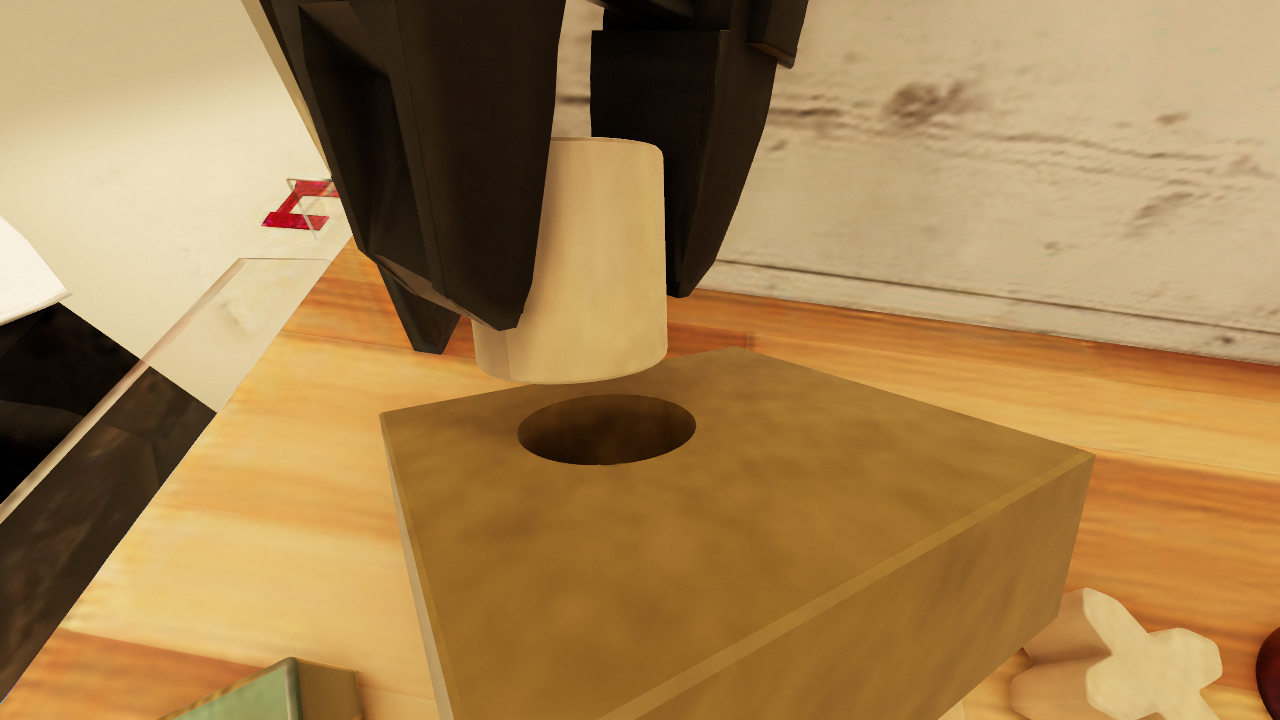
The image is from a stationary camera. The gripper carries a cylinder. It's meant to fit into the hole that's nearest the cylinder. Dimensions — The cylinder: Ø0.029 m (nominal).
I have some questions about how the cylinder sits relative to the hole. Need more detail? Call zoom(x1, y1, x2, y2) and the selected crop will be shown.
zoom(350, 60, 850, 560)
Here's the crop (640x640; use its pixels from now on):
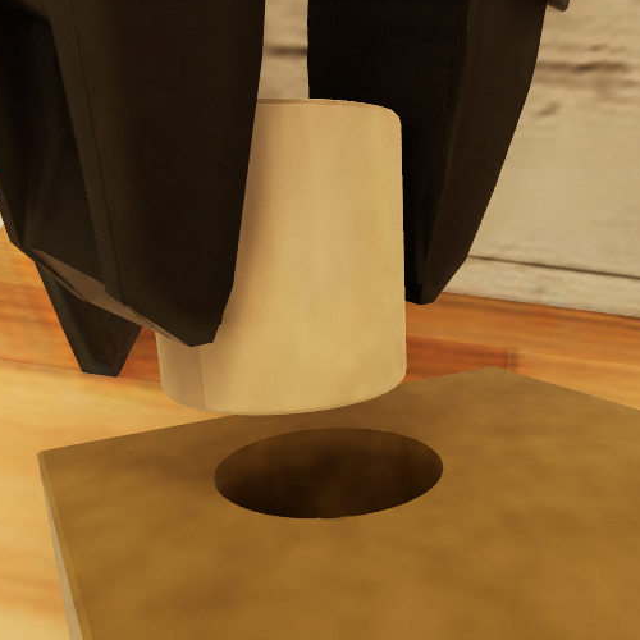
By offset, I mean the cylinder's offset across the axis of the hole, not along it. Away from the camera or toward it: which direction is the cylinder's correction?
Away from the camera.
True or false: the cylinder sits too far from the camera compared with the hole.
False
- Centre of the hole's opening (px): x=329, y=465
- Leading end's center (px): x=287, y=381
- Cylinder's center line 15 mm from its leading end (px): x=278, y=256
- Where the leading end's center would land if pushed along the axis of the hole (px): x=293, y=483
